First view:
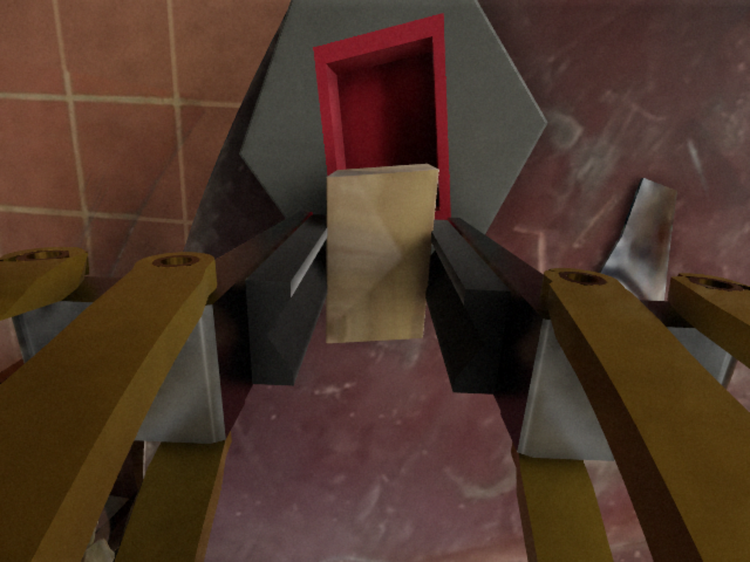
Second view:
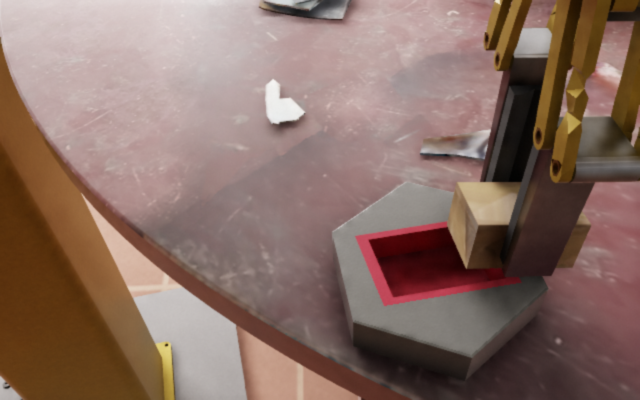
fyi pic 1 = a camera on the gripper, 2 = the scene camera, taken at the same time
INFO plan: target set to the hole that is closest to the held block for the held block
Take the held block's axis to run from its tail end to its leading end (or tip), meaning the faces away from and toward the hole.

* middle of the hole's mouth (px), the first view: [384, 139]
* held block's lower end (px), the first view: [378, 240]
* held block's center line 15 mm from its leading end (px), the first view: [378, 251]
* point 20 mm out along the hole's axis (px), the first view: [377, 133]
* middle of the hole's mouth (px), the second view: [435, 258]
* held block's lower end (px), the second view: [507, 245]
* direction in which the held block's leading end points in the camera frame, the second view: [-0.03, 0.75, 0.66]
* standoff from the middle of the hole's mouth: 7 mm
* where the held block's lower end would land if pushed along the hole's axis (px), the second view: [504, 254]
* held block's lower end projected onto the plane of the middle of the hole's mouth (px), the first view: [380, 237]
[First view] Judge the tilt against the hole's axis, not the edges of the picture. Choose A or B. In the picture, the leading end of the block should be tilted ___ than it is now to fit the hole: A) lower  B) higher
A
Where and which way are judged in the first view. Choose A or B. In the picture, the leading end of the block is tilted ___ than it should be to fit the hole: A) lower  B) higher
B
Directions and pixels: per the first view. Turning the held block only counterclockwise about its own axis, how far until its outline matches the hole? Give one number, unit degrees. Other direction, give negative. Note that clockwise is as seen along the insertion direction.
+8
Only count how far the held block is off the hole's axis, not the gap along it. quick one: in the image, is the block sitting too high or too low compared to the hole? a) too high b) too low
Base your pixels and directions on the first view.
b
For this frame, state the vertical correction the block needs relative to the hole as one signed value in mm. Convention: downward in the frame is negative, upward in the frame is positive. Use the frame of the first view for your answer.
+34 mm
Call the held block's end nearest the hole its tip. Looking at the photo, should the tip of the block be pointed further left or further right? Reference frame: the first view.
It should be pointed further right.
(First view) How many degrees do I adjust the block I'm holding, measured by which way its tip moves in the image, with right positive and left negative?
6°
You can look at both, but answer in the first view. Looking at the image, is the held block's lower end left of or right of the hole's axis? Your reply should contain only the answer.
left
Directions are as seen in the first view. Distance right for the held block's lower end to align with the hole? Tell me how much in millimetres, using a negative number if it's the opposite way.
+1
